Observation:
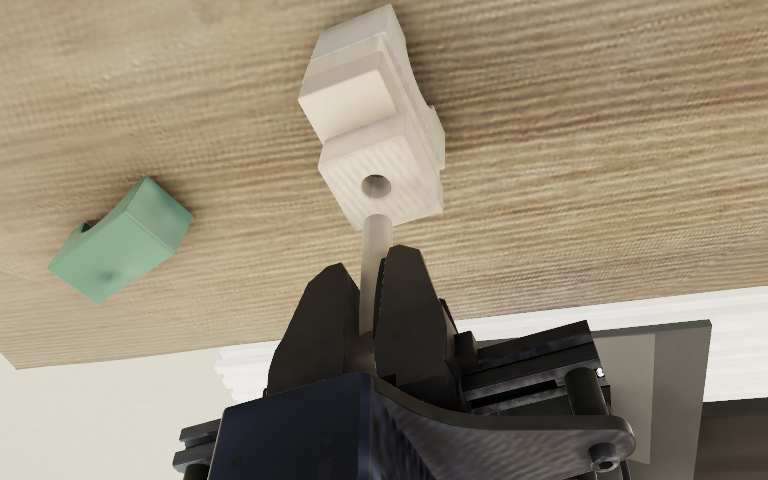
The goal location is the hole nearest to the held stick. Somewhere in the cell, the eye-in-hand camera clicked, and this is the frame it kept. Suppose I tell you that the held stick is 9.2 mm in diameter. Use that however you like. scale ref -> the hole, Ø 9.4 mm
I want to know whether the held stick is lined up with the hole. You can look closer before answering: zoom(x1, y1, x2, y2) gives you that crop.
zoom(300, 140, 460, 300)
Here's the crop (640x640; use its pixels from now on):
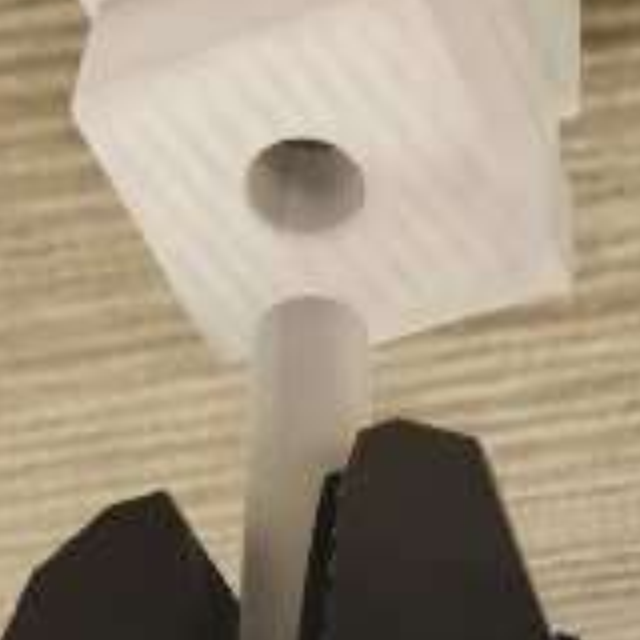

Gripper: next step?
Swing the held stick's back end 4 deg to the left, pivoting on its leading end. Shift the held stick 2.0 mm to the left and 2.9 mm toward the viewer. Then slide it straight in.
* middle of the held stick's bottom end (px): (310, 340)
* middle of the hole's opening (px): (304, 191)
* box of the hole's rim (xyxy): [244, 142, 362, 239]
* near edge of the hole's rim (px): (310, 142)
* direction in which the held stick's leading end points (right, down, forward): [0.00, -0.64, 0.77]
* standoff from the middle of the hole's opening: 15.4 mm
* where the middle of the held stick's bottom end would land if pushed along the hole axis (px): (324, 223)
